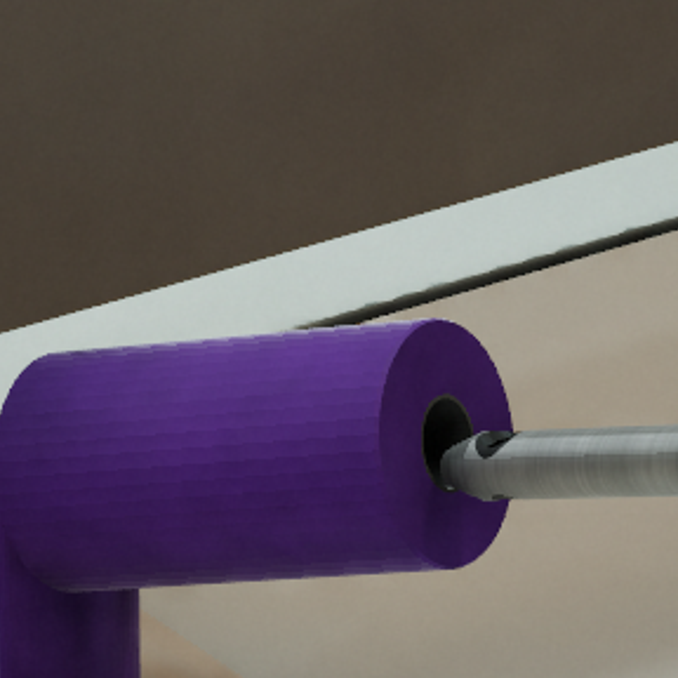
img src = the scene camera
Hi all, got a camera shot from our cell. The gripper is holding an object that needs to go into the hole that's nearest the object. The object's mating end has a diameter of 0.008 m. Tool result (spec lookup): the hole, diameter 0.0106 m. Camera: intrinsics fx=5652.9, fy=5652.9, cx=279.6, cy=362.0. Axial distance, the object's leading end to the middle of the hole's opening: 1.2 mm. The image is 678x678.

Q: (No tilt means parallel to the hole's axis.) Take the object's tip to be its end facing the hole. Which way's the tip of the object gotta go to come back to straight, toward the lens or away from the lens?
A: Toward

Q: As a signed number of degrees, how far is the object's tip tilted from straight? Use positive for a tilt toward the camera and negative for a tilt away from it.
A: -15.1°

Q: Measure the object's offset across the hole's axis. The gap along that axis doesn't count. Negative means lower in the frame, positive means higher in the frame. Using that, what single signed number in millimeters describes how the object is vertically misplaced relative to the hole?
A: -3 mm

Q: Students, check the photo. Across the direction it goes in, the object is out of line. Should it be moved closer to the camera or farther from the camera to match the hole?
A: Farther

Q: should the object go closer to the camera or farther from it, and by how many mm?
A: farther from the camera, 1 mm

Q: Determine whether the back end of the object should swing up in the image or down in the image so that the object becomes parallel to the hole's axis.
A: Up

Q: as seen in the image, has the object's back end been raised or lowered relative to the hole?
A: it's been lowered.
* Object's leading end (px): x=452, y=467
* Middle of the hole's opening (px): x=448, y=443
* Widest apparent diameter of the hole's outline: 90 px
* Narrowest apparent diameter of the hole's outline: 49 px
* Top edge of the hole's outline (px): x=444, y=398
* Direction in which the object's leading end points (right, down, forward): [-0.65, 0.03, 0.76]
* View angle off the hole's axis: 57.0 deg
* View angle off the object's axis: 42.0 deg
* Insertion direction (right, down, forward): [-0.82, 0.07, 0.57]
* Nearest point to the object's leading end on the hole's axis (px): x=456, y=442
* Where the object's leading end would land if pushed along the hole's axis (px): x=444, y=467
